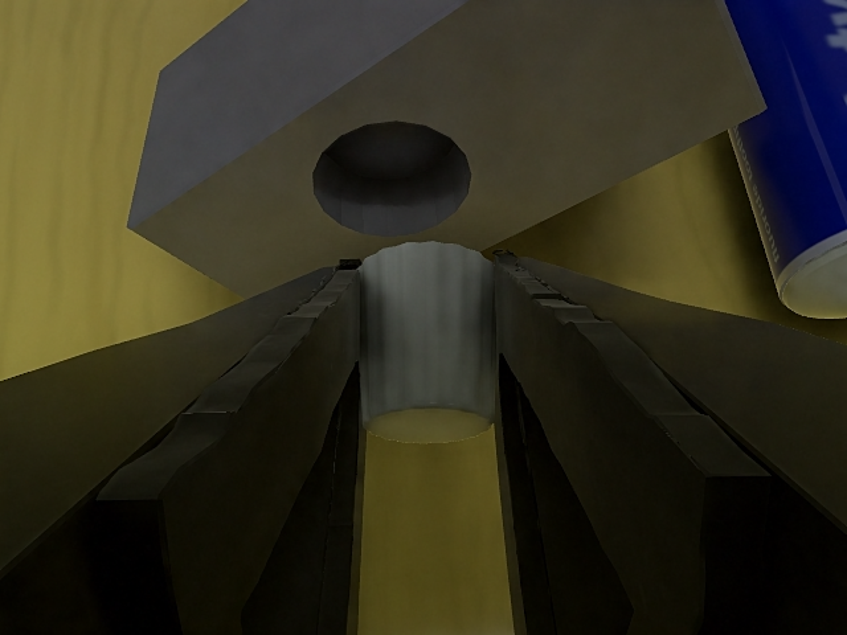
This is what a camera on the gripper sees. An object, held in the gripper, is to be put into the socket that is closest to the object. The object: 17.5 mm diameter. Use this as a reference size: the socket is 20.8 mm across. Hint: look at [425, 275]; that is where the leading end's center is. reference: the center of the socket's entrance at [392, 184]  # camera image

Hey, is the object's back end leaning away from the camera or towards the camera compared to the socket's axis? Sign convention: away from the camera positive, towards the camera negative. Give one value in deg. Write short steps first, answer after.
Leading end at [425, 275]
10 mm back along its center line: [426, 350]
If it were straight, that would be at [432, 343]
The difference has a component of 8.1 px away from the camera
At about 4.66 px/mm, that's 8.1 / 4.66 = 1.7 mm
Its back end leans asin(1.7 / 10) = 10° that way, so its leading end points towards the camera
Final answer: 10
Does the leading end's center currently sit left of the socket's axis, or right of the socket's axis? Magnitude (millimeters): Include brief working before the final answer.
Leading end at [425, 275], socket at [392, 184]
Gap along the axis ≈ 13.8 mm
Pushed straight in, it lands at [418, 194]
Its miss has a component of 25.1 px right
Scale that way ≈ 7.57 px/mm
Offset = 25.1 / 7.57 = 3.3 mm
Final answer: 3.3 mm right
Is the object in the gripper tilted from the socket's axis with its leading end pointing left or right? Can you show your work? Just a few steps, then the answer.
Leading end at [425, 275]
10 mm back along its center line: [426, 350]
If it were straight, that would be at [432, 343]
The difference has a component of 5.8 px left
At about 8.64 px/mm, that's 5.8 / 8.64 = 0.7 mm
Its back end leans asin(0.7 / 10) = 4° that way, so its leading end points right
Final answer: right
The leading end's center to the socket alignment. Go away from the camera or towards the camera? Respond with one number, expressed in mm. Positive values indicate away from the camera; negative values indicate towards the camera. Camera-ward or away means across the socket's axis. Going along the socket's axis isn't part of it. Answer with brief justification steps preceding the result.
Leading end at [425, 275], socket at [392, 184]
Gap along the axis ≈ 13.8 mm
Pushed straight in, it lands at [418, 194]
Its miss has a component of 12.1 px away from the camera
Scale that way ≈ 5.43 px/mm
Offset = 12.1 / 5.43 = 2.2 mm
Final answer: -2.2
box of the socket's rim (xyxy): [312, 121, 471, 236]
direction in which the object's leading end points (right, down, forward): [-0.01, -0.91, 0.42]
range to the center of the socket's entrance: 9.8 cm
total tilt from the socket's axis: 11°
